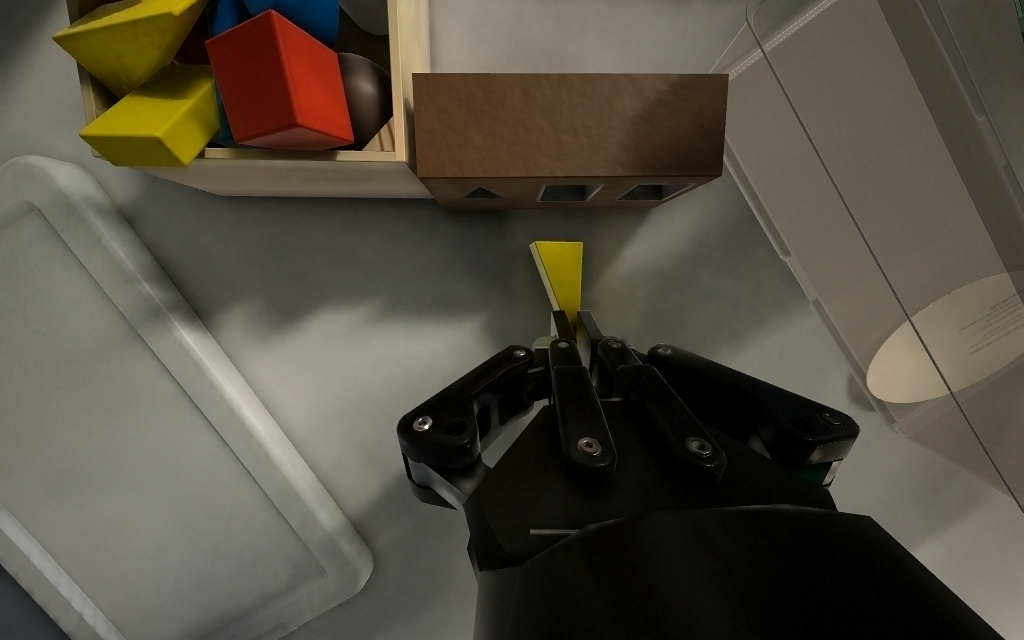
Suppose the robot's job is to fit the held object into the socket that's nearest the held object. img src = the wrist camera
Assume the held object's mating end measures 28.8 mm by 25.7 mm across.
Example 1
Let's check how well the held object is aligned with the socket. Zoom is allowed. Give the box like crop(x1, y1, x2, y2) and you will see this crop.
crop(450, 130, 660, 340)
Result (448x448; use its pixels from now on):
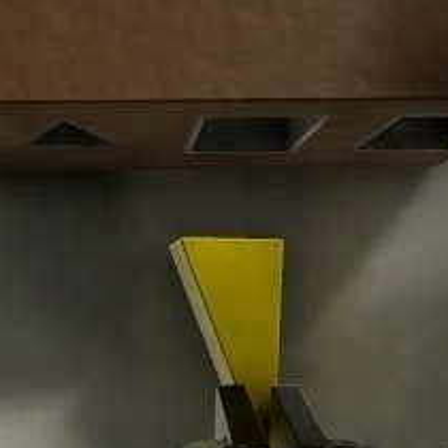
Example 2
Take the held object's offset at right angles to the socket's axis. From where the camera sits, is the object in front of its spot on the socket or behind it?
behind
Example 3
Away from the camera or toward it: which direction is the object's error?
Away from the camera.
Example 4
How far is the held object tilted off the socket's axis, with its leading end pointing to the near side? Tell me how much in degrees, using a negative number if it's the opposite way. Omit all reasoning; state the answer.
+2
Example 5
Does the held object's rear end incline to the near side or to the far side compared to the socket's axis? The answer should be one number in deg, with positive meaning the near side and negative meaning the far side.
-2
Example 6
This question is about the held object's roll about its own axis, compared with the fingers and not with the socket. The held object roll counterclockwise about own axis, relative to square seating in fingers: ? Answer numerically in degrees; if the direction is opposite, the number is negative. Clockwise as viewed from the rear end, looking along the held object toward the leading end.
-3
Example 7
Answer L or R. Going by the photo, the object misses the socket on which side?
L
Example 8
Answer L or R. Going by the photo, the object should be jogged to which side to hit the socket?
R
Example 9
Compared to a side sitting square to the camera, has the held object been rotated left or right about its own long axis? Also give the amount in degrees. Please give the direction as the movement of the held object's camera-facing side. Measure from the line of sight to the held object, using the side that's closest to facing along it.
10° right
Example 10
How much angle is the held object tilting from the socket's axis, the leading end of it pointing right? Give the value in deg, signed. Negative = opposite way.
+2
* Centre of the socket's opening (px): (250, 136)
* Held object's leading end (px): (222, 242)
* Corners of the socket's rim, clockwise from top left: (205, 118), (322, 117), (287, 151), (189, 152)
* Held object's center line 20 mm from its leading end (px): (219, 318)
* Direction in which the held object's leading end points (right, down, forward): [0.01, -0.98, -0.18]
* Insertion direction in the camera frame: [-0.02, -0.99, -0.13]
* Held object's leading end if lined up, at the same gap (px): (249, 238)
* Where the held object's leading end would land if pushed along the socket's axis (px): (222, 143)
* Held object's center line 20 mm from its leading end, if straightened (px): (222, 318)
